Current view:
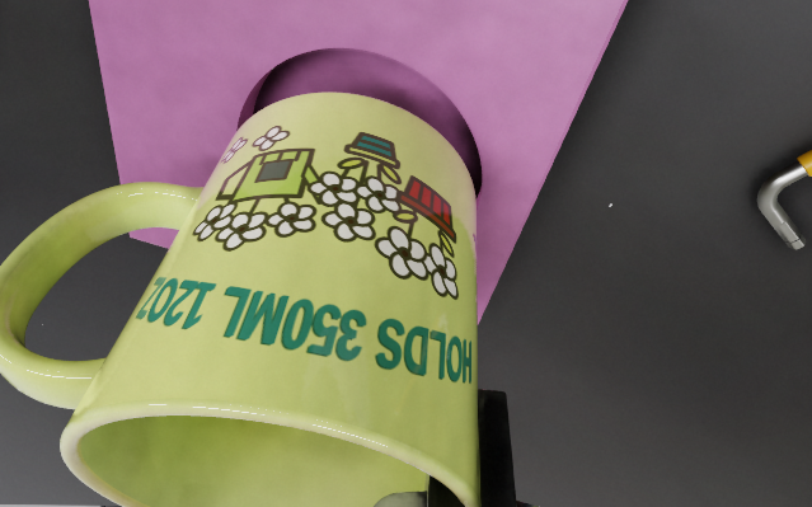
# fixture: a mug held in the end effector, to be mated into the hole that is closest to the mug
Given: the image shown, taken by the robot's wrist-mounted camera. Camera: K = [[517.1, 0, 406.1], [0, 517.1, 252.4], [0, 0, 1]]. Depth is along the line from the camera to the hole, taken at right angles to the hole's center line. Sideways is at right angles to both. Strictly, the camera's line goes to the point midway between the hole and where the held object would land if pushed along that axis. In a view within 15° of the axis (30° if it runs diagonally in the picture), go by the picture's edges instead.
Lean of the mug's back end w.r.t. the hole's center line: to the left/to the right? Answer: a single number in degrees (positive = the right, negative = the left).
9
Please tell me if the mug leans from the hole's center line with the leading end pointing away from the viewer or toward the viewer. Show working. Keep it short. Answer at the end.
If it were straight, the mug would be seen about 37° from end-on
It's seen about 43° from end-on
Its back end leans 43 - 37 = 6° away from the viewer, so its leading end points toward the viewer
So: toward
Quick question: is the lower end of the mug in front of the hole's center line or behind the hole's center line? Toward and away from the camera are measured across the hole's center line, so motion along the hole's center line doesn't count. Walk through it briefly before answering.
Leading end at (350, 202), hole at (355, 177)
Gap along the axis ≈ 7.0 mm
Pushed straight in, it lands at (355, 191)
Its miss has a component of 12.7 px away from the viewer
Scale that way ≈ 2.39 px/mm
Offset = 12.7 / 2.39 = 5.3 mm
So: behind
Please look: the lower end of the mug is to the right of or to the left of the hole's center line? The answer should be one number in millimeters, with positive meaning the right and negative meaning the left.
2.4
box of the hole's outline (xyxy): [235, 48, 482, 272]
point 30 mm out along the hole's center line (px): (328, 227)
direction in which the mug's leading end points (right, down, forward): [0.09, -0.73, 0.68]
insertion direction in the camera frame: [0.19, -0.61, 0.77]
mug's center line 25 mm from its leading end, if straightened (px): (327, 247)
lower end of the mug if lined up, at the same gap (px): (349, 187)
